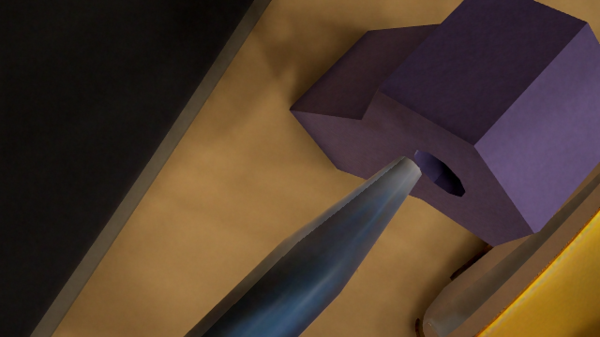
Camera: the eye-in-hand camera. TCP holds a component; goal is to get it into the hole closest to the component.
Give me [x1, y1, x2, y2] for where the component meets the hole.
[240, 0, 560, 320]
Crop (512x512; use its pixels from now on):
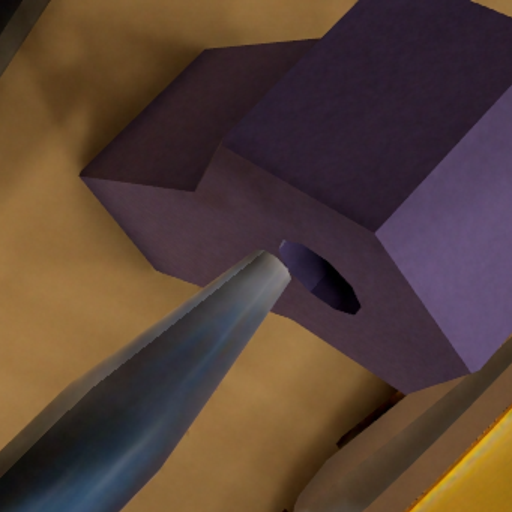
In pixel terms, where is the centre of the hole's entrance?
(318, 277)
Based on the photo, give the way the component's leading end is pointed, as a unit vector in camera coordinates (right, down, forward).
[0.67, -0.67, 0.32]
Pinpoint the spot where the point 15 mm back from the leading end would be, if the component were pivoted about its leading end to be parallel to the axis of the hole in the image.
(151, 394)
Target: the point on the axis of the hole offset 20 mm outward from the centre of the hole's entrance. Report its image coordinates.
(167, 441)
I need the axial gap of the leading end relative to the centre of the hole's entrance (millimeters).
4.0
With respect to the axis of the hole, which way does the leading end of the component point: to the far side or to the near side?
far side
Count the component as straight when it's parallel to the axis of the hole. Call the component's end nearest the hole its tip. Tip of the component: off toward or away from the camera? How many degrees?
Away, 7°
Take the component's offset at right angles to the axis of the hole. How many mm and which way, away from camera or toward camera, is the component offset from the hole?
5.8 mm toward the camera.
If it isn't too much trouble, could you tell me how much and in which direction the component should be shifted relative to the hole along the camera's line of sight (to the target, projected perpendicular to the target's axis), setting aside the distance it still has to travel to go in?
5.8 mm away from the camera
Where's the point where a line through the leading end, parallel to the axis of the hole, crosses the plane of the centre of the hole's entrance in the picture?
(303, 233)
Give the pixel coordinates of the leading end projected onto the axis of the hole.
(289, 309)
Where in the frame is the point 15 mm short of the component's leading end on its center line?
(154, 391)
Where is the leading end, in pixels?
(272, 266)
